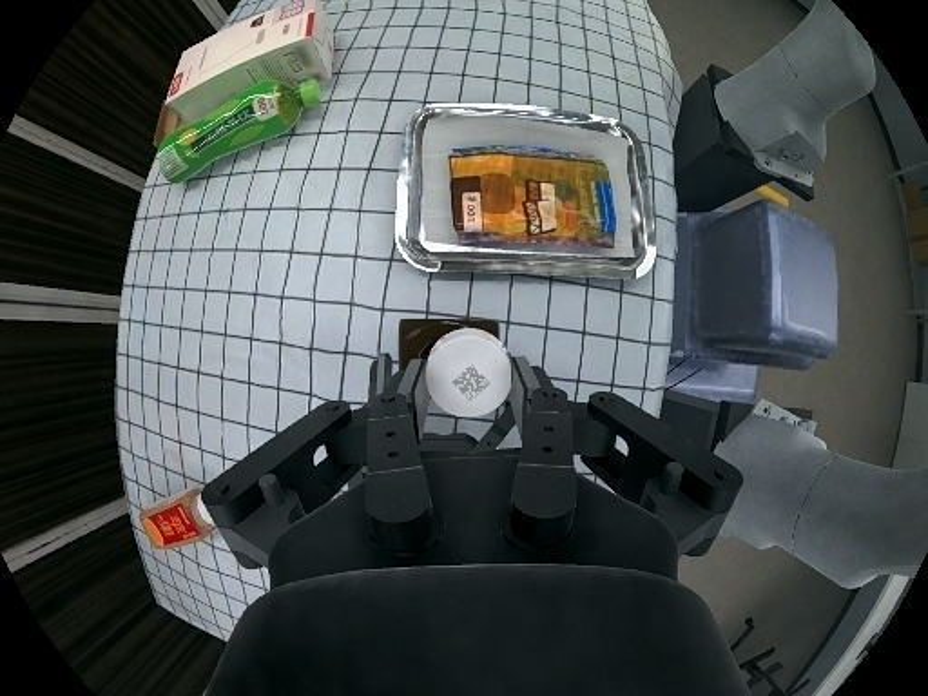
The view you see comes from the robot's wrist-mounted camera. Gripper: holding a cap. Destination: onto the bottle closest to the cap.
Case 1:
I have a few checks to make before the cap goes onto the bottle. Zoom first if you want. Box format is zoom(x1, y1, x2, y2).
zoom(380, 260, 590, 470)
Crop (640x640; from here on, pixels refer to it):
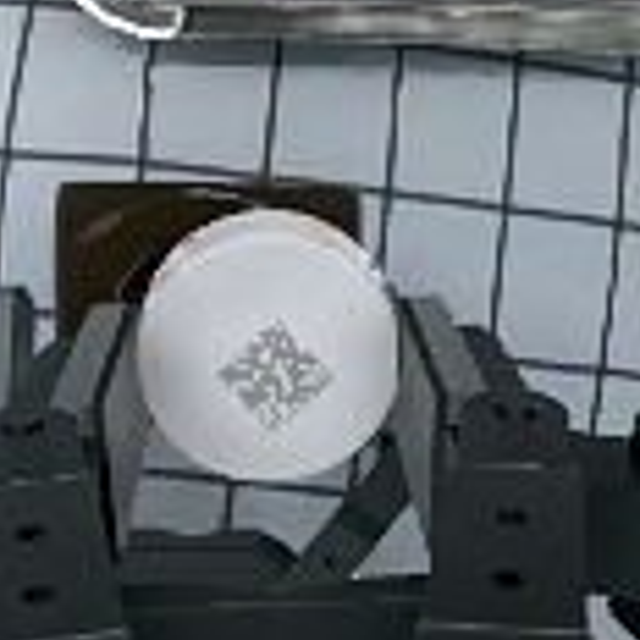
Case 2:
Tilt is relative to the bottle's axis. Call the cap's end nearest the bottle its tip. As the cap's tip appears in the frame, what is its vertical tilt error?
Tip tilted up
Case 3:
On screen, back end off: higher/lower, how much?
Lower, 13.4°
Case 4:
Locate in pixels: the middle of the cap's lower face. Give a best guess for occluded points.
(268, 335)
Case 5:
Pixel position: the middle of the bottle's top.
(200, 332)
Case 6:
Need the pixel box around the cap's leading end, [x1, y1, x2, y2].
[141, 209, 395, 451]
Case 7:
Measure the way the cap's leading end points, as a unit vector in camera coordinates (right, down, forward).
[0.01, -0.26, 0.97]
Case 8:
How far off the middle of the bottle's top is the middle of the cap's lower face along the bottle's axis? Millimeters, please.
Hard to tell when looking along the axis: roughly 4 to 22 mm. A look from the side would help.
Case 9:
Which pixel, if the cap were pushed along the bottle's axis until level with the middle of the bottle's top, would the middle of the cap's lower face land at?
(266, 330)
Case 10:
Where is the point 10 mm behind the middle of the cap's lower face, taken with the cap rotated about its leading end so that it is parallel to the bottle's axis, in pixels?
(270, 341)
